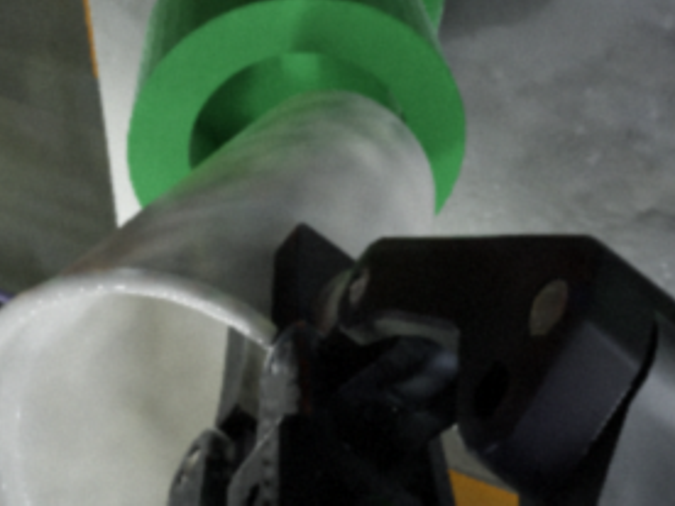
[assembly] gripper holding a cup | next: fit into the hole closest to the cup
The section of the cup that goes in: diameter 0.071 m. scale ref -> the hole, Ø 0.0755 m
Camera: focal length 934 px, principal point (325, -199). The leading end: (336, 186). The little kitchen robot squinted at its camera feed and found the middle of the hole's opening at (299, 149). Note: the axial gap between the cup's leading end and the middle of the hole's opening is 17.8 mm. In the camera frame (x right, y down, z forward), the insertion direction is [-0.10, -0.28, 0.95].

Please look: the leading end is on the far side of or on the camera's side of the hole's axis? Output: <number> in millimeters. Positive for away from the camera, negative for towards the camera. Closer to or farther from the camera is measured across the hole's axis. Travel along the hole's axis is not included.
3
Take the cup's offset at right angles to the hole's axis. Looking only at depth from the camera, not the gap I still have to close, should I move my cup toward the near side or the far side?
Toward the near side.
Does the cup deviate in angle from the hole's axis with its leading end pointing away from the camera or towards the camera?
away
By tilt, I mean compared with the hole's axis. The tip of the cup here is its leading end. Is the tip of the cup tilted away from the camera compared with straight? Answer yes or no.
yes
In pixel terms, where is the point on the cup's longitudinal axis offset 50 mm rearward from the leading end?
(294, 261)
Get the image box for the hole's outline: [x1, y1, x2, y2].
[188, 52, 407, 240]
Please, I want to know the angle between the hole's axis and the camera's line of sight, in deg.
37°
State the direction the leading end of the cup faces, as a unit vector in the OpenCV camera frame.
[0.24, -0.01, 0.97]
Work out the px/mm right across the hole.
2.9
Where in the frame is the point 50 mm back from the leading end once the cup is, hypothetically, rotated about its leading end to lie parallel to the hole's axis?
(356, 308)
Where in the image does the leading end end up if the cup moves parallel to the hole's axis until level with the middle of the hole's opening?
(330, 151)
